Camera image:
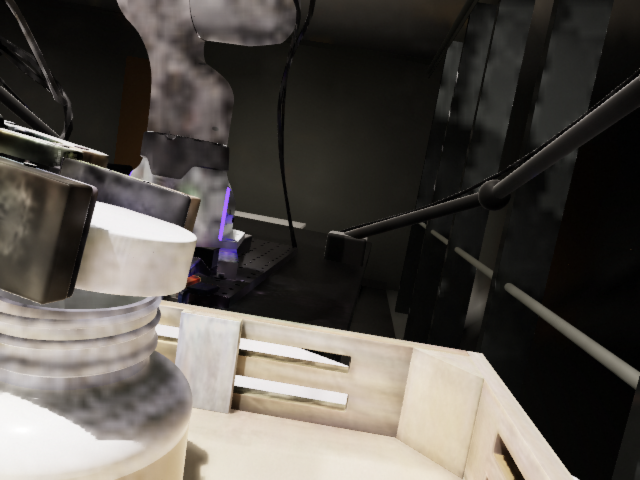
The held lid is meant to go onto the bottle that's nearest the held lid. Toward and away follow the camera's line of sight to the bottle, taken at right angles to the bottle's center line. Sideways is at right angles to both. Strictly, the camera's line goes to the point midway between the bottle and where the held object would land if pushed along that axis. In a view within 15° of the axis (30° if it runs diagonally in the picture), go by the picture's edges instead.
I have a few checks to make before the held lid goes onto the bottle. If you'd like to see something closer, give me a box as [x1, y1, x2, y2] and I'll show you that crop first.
[0, 130, 320, 450]
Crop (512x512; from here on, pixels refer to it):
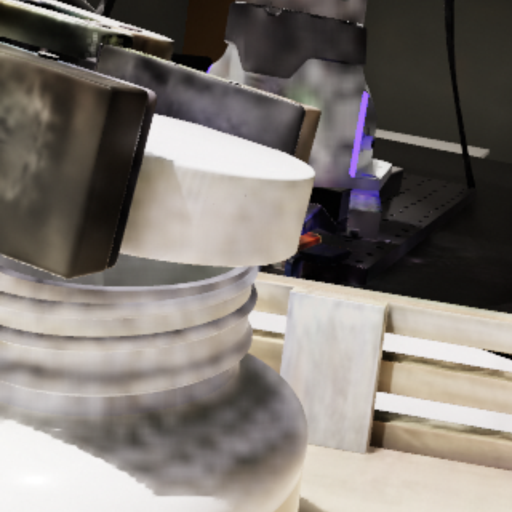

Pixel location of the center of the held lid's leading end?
[150, 217]

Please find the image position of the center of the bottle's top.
[126, 251]

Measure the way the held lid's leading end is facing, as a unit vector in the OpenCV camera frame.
[-0.28, 0.96, 0.08]

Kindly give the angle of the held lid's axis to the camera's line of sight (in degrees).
76°

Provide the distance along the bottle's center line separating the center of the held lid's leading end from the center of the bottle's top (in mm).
5.6 mm

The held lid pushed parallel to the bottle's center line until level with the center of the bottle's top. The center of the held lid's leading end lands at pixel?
[147, 256]

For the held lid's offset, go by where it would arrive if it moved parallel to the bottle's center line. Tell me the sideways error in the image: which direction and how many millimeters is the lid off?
Right, 2.7 mm

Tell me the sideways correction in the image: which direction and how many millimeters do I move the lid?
Left, 2.7 mm

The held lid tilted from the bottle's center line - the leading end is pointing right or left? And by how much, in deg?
Left, 8°

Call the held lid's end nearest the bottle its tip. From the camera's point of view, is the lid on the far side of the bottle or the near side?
The near side
